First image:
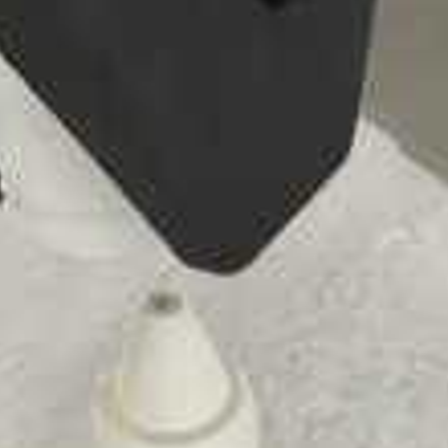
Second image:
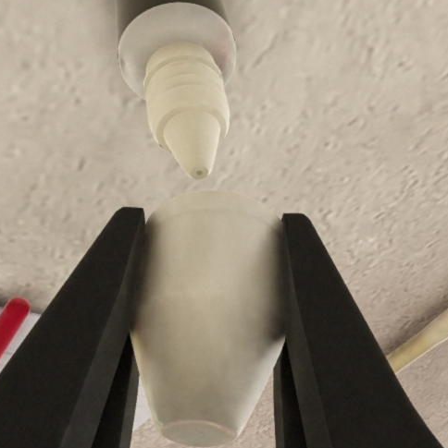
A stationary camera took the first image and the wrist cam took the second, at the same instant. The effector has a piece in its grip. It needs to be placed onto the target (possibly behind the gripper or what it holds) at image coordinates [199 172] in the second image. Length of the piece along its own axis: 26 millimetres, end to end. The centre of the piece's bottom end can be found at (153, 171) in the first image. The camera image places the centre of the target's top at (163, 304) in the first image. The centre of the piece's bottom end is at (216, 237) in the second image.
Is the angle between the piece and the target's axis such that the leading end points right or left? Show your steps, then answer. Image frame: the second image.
Leading end at (216, 237)
20 mm back along its center line: (203, 379)
If it were straight, that would be at (248, 375)
The difference has a component of 45.2 px left
At about 9.03 px/mm, that's 45.2 / 9.03 = 5.0 mm
Its tail end leans asin(5.0 / 20) = 14° that way, so its leading end points right
Answer: right
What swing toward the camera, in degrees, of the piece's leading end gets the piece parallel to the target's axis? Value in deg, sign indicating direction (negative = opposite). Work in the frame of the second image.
2
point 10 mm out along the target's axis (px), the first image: (153, 198)
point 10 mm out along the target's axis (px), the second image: (211, 223)
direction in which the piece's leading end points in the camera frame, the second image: [0.03, -0.67, 0.74]
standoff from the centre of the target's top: 12.5 mm
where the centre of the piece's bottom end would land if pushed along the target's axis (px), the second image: (201, 173)
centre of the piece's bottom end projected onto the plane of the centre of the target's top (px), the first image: (165, 306)
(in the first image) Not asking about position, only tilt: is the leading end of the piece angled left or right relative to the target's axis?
right
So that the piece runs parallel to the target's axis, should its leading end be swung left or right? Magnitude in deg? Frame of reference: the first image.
left, 12°
